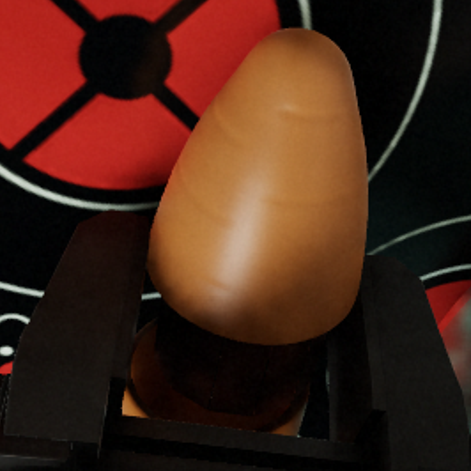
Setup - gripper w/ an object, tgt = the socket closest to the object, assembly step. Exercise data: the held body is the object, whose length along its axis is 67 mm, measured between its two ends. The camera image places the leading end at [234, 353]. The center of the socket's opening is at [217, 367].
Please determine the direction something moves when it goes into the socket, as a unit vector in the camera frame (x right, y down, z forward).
[-0.14, 0.72, 0.68]
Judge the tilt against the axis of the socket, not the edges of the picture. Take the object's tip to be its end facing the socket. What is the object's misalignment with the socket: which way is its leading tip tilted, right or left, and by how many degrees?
Left, 5 degrees
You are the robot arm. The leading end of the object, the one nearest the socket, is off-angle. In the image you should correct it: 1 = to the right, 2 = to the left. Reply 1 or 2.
1
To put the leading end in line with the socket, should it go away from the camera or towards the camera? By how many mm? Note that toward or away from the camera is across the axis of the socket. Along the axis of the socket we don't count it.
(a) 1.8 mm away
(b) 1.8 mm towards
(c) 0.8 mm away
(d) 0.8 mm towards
b
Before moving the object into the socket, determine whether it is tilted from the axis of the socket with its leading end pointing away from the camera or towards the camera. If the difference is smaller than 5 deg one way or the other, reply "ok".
ok
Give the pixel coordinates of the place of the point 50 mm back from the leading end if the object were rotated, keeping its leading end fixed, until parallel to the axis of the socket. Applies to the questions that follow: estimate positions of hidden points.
[259, 130]
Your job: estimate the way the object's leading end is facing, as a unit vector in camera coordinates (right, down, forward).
[-0.23, 0.70, 0.67]
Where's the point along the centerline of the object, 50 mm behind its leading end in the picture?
[286, 135]
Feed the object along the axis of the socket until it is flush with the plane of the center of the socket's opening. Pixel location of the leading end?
[233, 362]
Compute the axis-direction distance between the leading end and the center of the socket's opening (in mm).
2.8 mm
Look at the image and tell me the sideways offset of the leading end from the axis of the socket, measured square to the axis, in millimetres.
3.5 mm
